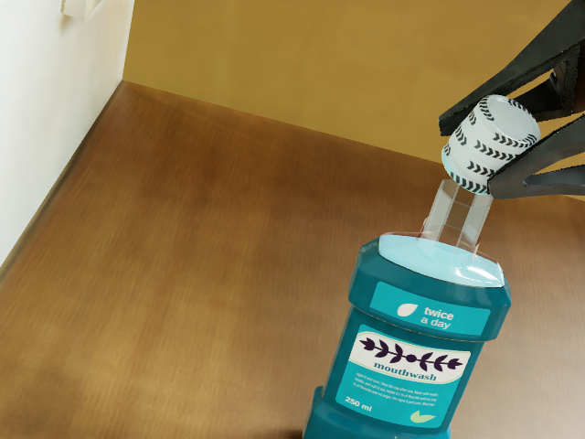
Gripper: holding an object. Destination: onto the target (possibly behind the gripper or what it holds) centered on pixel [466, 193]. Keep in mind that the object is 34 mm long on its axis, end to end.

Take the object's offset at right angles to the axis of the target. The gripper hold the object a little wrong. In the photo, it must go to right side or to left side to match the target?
Right side
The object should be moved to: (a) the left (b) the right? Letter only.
b
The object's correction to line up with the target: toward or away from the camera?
Toward
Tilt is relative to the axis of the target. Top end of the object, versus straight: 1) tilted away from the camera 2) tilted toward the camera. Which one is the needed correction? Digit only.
1
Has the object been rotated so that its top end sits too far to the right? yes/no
yes
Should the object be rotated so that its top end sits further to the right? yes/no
no
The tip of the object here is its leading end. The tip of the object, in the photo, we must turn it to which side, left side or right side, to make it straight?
right
